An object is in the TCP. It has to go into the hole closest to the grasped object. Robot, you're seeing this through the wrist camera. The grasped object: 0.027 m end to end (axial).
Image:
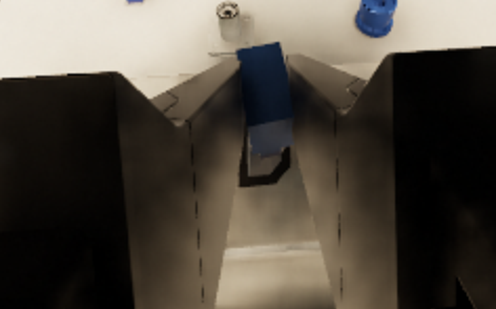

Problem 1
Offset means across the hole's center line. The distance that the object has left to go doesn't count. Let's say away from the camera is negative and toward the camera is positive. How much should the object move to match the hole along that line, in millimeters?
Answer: +1.5 mm

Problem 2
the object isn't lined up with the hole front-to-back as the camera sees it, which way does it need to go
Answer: forward, toward the camera

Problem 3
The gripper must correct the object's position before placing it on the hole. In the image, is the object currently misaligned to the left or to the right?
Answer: To the right

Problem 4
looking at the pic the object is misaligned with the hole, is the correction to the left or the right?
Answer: to the left
